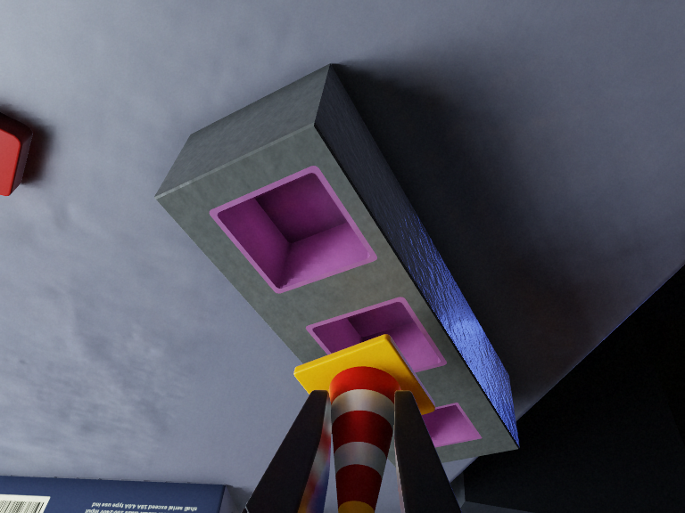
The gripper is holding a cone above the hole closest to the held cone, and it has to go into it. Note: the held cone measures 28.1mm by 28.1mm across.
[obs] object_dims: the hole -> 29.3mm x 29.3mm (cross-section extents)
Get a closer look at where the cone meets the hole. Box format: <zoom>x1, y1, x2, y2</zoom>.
<zoom>140, 103, 550, 513</zoom>
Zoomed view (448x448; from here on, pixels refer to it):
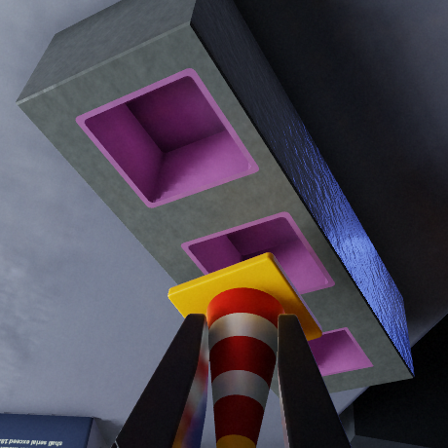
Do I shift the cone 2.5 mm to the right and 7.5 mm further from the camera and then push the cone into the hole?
No. Tilt the cone's back end 8.0° further from the camera, pivoting on its leading end. Then make that move, and slide it straight in.
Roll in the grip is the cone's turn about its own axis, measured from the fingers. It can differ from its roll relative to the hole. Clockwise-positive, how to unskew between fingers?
+25.2°
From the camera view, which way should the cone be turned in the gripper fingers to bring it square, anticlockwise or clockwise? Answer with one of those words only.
clockwise
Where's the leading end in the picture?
(246, 308)
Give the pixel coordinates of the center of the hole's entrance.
(259, 265)
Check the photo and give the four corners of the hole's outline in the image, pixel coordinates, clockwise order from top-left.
(186, 246), (284, 215), (329, 283), (237, 307)
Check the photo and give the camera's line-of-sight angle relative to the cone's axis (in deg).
46.0°
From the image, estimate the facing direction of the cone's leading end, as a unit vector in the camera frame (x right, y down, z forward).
[0.09, -0.55, 0.83]
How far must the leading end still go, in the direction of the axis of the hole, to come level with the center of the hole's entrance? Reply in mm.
20.2 mm
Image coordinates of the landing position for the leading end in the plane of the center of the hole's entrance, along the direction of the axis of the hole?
(251, 246)
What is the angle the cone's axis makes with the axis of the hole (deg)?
8.0°
